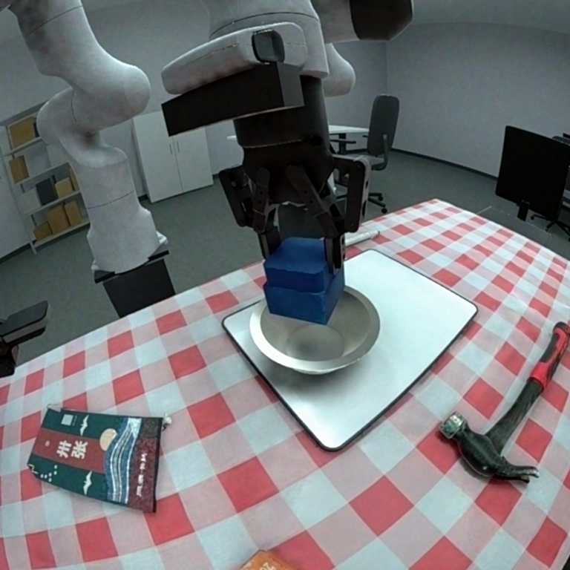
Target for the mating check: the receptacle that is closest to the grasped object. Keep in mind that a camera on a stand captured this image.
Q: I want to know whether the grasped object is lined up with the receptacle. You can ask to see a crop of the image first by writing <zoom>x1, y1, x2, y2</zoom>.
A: <zoom>220, 210, 440, 430</zoom>
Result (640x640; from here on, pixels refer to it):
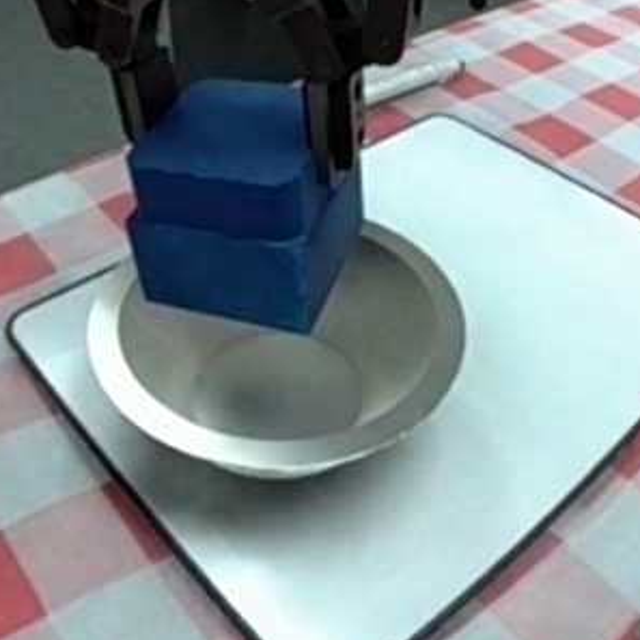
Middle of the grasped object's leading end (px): (258, 262)
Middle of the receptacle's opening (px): (277, 313)
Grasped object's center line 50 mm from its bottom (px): (240, 147)
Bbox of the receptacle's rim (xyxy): [119, 218, 437, 440]
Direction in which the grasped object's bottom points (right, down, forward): [0.17, 0.80, 0.58]
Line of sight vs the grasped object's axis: 51°
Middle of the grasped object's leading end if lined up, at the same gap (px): (277, 294)
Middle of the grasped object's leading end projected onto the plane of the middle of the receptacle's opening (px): (258, 281)
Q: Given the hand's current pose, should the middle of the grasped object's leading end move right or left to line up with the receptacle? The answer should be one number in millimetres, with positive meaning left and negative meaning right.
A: -6.9
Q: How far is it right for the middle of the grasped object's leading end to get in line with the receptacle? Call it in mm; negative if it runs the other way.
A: 6.9
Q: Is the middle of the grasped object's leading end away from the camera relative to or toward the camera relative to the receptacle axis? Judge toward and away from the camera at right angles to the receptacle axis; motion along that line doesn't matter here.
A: Away
